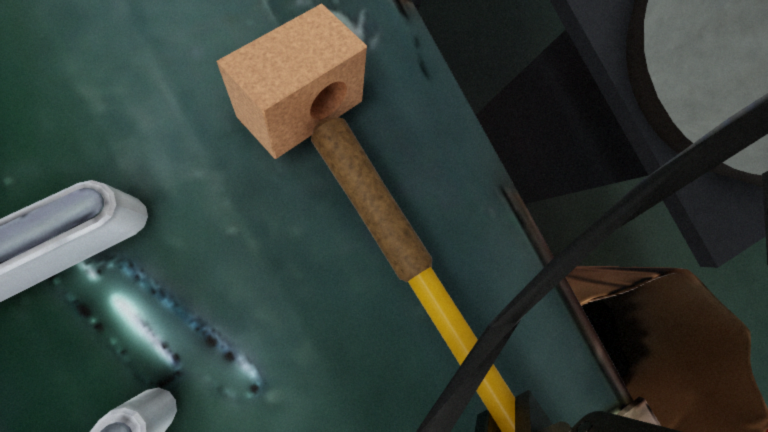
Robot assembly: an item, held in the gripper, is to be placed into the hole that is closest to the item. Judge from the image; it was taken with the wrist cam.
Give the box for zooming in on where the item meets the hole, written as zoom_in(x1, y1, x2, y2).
zoom_in(230, 10, 460, 240)
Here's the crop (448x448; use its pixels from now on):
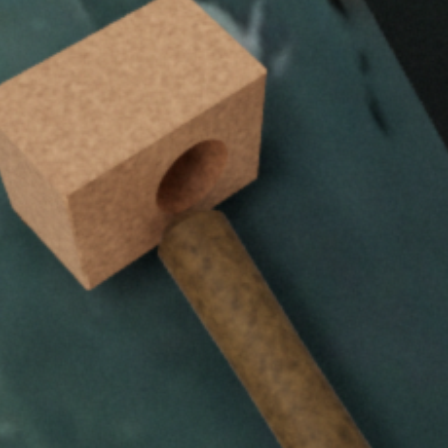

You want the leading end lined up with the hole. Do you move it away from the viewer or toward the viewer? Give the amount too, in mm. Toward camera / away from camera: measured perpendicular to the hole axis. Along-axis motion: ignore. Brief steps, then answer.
Leading end at [185, 226], hole at [192, 177]
Gap along the axis ≈ 3.5 mm
Pushed straight in, it lands at [176, 217]
Its miss has a component of 16.8 px away from the viewer
Scale that way ≈ 2.02 px/mm
Offset = 16.8 / 2.02 = 8.3 mm
Final answer: 8.3 mm toward

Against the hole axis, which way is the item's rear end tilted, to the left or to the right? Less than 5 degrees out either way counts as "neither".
Left
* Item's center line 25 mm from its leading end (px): [238, 308]
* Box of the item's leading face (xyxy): [156, 204, 214, 248]
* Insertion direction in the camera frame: [-0.67, -0.71, 0.22]
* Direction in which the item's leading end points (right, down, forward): [-0.53, -0.82, 0.20]
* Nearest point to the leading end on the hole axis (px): [202, 187]
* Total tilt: 10 degrees
